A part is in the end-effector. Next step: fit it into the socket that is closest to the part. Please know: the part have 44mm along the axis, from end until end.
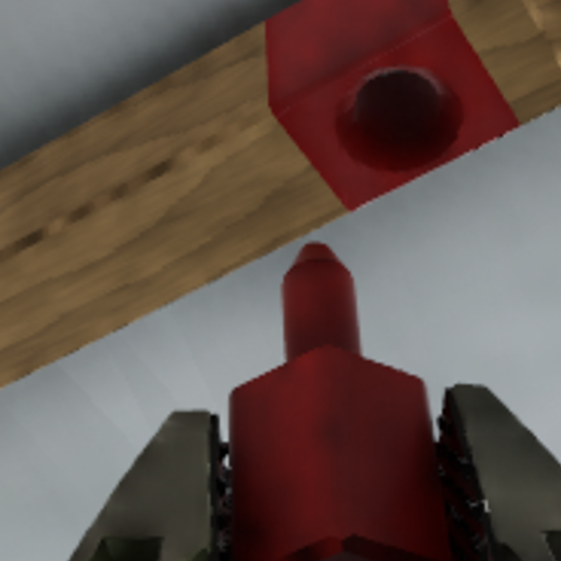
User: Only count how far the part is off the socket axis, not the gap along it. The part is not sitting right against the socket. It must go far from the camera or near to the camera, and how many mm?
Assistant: Near to the camera, by 5.6 mm.

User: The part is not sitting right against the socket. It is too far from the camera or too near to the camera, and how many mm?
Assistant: Too far from the camera, by 5.6 mm.

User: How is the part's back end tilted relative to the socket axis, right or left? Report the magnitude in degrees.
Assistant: 0°

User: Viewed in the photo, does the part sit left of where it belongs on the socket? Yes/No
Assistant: Yes
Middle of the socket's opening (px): (398, 120)
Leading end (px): (315, 253)
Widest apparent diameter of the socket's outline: 117 px
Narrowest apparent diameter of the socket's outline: 95 px
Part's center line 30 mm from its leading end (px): (333, 486)
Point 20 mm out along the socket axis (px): (416, 254)
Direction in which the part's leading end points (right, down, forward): [-0.07, -0.75, 0.66]
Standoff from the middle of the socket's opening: 11.9 mm
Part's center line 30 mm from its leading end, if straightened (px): (332, 489)
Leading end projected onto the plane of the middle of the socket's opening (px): (309, 175)
